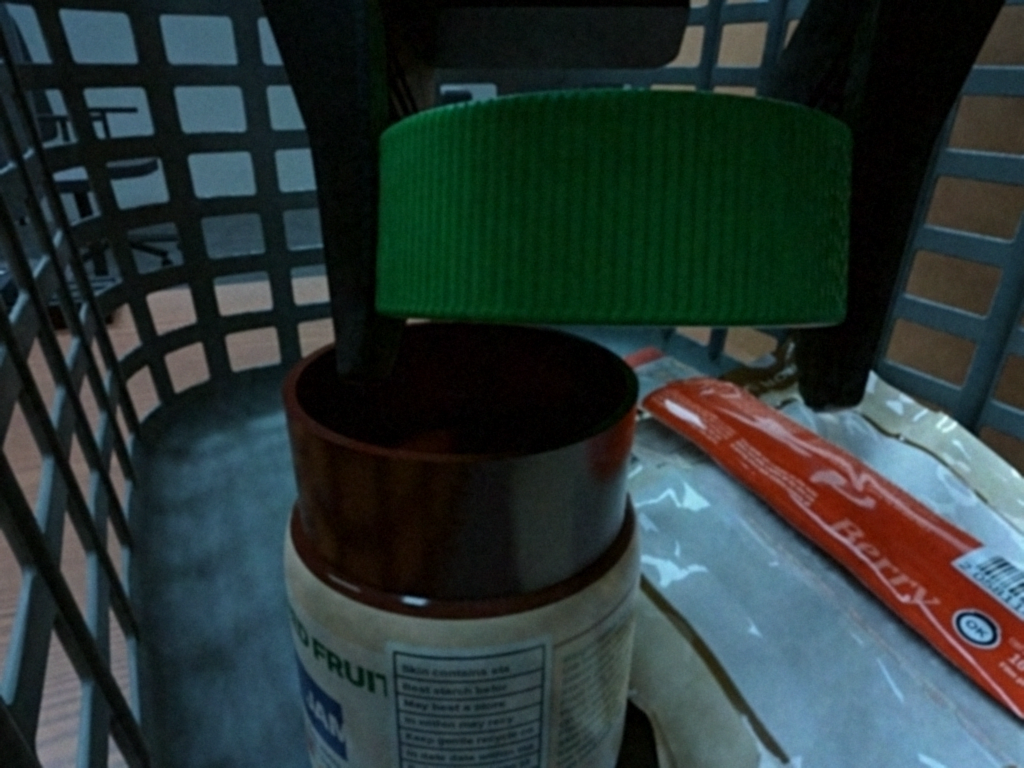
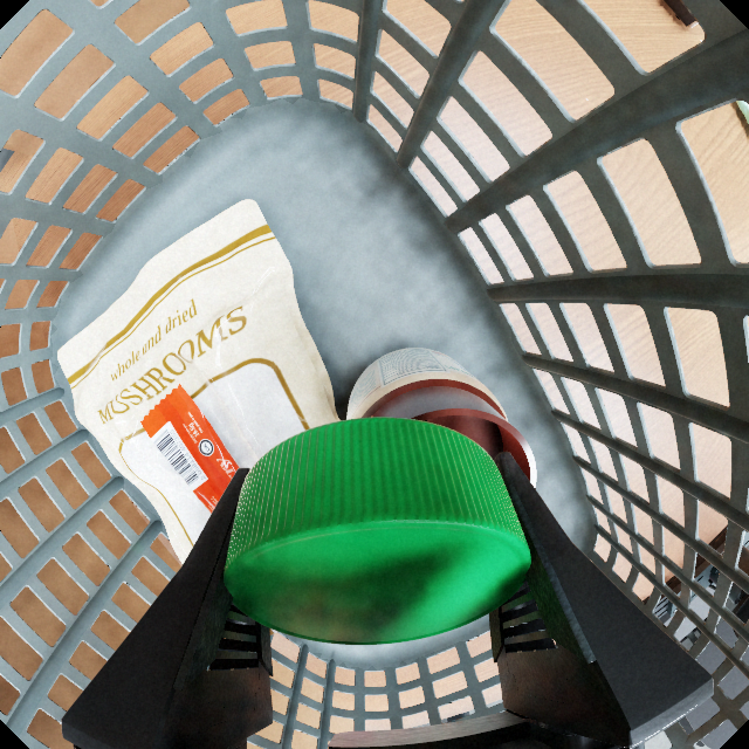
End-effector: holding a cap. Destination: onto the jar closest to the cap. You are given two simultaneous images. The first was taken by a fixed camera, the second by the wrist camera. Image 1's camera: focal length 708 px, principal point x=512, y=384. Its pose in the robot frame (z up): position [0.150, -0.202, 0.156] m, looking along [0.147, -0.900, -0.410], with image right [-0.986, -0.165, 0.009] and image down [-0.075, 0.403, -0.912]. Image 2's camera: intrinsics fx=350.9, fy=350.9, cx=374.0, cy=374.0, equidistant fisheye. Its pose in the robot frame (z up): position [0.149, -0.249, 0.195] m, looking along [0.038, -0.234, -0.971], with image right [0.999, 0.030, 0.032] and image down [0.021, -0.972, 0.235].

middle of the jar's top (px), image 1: x=463, y=372
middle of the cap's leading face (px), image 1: x=600, y=316
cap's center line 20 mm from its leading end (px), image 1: x=604, y=181
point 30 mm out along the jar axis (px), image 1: x=460, y=189
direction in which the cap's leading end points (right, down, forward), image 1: [-0.01, 0.99, 0.13]
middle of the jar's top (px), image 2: x=446, y=500
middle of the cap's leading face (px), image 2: x=373, y=519
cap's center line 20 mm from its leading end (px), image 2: x=378, y=589
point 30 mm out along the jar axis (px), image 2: x=473, y=570
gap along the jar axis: 12.3 mm
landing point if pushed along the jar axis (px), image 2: x=372, y=494
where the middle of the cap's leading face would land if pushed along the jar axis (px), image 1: x=596, y=389

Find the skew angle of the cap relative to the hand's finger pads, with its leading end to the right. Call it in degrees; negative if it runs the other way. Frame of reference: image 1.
0.8

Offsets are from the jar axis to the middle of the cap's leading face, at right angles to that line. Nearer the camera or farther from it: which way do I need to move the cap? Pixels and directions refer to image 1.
Farther from it.

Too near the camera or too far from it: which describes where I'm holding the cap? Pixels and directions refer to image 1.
Too near the camera.

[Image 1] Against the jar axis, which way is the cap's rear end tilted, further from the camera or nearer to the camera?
further

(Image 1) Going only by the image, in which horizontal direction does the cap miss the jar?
Rightward

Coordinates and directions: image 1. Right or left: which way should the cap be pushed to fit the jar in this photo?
It should be pushed to the left.
